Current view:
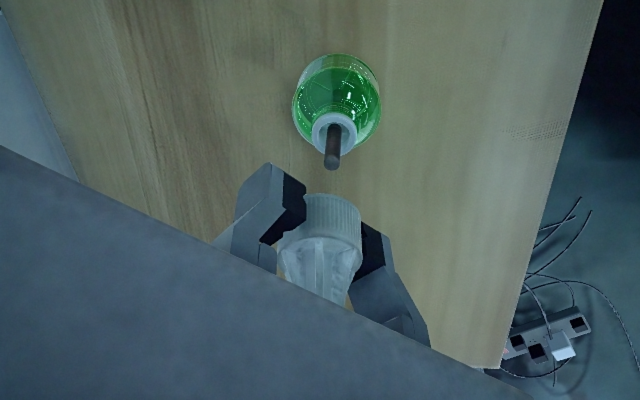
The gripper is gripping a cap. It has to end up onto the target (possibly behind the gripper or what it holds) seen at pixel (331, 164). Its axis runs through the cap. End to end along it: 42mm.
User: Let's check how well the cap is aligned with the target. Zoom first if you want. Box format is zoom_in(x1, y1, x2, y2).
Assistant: zoom_in(220, 130, 390, 300)
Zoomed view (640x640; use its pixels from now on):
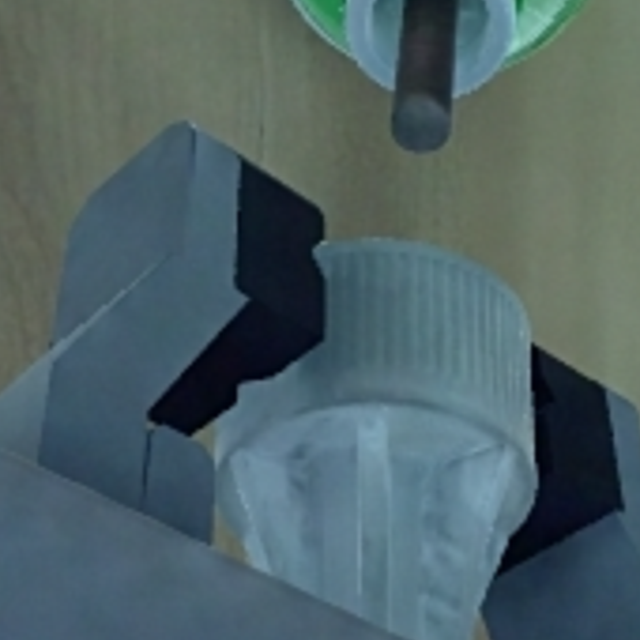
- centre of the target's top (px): (420, 128)
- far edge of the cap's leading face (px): (362, 432)
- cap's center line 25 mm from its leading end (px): (376, 574)
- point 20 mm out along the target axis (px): (411, 231)
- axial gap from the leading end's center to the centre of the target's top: 37.8 mm
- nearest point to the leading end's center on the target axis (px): (402, 340)
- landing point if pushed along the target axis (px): (396, 128)
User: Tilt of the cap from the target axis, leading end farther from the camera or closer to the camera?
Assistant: closer
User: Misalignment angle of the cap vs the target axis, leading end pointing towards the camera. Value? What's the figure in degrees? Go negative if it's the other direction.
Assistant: 11.9
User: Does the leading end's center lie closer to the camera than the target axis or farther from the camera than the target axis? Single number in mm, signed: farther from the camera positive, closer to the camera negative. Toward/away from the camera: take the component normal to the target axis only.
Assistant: 0.2
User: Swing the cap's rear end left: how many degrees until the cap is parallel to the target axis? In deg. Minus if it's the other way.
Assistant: 5.2
